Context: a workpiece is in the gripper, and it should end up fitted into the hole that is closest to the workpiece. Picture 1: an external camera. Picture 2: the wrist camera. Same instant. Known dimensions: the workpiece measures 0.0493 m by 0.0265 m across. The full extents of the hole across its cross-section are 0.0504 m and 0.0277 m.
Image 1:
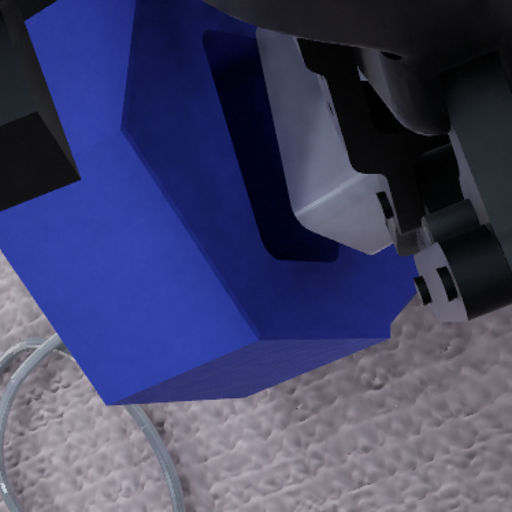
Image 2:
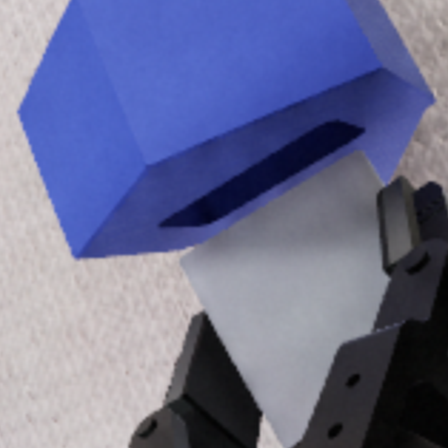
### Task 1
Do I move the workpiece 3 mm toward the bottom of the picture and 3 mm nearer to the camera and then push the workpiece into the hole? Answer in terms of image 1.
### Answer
Not yet. That move goes the wrong way. Swing the workpiece's back end 5 deg toward the bottom of the picture, pivoting on its leading end. Turn it 16 deg anticlockwise, as seen from its back end. Shift the workpiece 3 mm toward the top of the picture and 3 mm nearer to the camera. Then slide it straight in.
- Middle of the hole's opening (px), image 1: (271, 146)
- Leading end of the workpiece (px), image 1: (316, 138)
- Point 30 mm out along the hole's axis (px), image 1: (390, 85)
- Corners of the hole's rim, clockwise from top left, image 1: (197, 26), (275, 42), (343, 262), (267, 259)
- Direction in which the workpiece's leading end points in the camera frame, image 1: [-0.68, 0.42, 0.60]
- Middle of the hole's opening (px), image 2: (262, 178)
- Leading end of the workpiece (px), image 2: (277, 214)
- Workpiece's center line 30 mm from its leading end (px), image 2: (341, 322)
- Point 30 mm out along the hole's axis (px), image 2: (318, 292)
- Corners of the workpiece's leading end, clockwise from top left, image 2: (173, 260), (361, 146), (370, 172), (206, 271)
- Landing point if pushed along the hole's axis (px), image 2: (262, 182)
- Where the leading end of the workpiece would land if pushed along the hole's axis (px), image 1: (283, 155)
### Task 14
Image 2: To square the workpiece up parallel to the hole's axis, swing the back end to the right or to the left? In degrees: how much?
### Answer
Left, 4 deg
